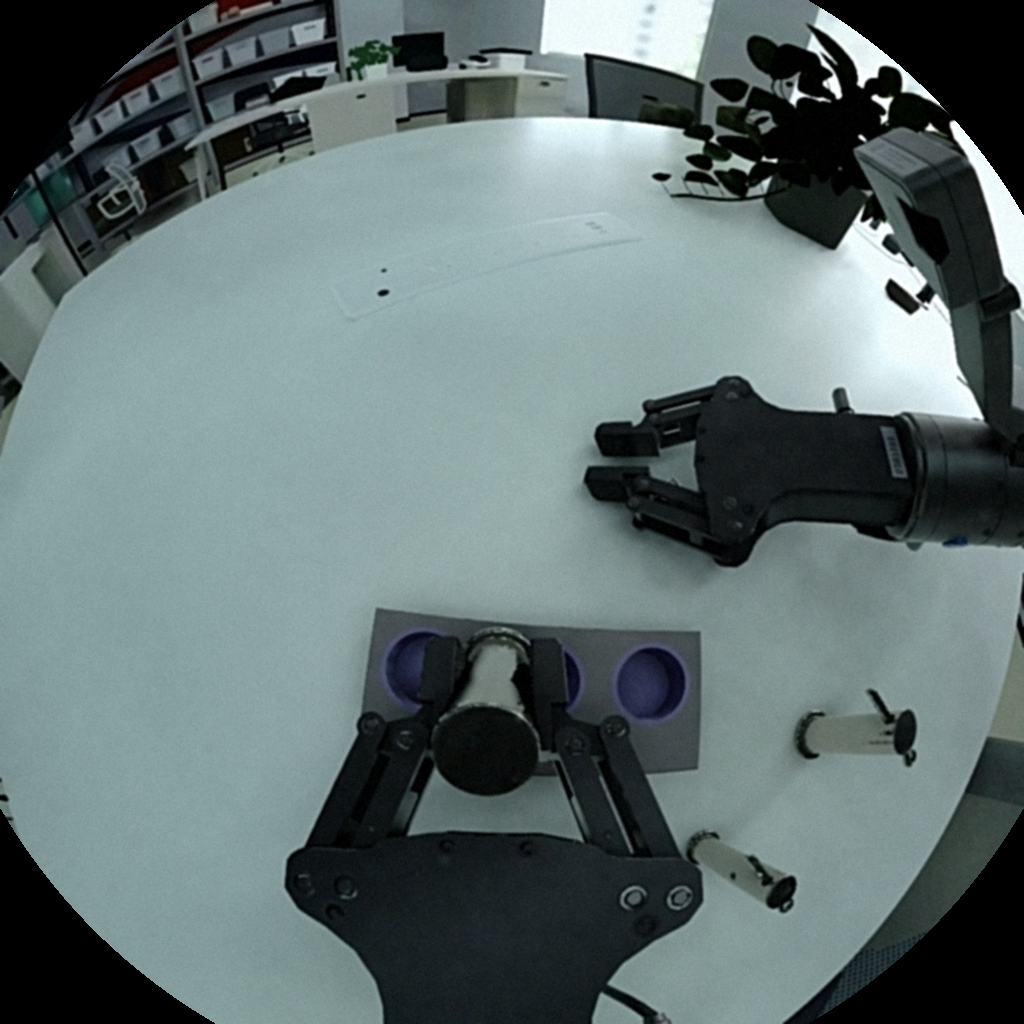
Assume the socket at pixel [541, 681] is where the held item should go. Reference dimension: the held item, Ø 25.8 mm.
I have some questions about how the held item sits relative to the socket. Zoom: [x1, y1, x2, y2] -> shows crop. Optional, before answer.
[330, 460, 630, 760]
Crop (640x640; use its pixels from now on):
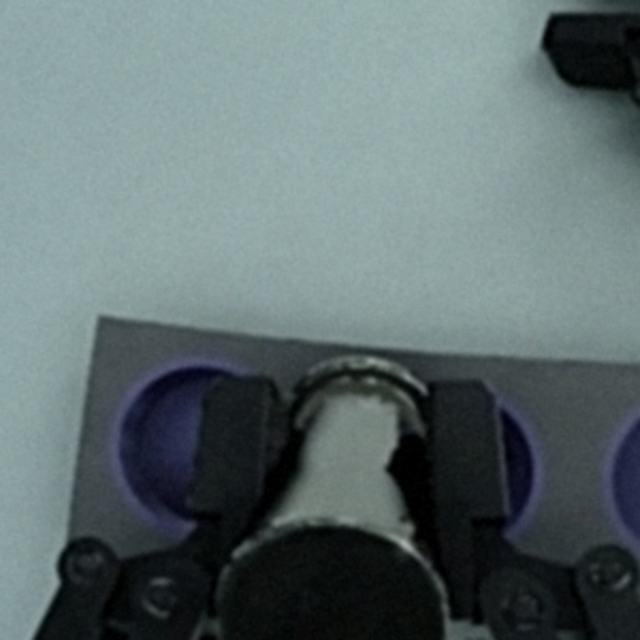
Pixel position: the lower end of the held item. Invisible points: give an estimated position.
[360, 436]
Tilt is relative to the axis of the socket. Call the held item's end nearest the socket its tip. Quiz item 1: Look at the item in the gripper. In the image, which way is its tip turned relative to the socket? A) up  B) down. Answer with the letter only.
A
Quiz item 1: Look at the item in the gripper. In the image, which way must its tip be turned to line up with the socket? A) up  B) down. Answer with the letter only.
B
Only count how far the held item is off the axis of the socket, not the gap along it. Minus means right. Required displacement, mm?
-14.7 mm
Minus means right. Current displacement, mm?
14.7 mm
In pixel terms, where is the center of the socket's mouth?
[450, 472]
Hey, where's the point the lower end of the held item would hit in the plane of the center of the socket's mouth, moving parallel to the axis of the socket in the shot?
[359, 438]
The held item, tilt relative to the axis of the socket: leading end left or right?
Right
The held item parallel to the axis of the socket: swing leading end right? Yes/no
No
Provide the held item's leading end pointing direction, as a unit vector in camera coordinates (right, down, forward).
[0.01, 0.12, 0.99]
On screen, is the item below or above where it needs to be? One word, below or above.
above
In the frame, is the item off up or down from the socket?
up
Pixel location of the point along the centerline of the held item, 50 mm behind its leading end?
[340, 560]
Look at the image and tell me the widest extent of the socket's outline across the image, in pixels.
167 px
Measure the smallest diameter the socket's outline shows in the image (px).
162 px
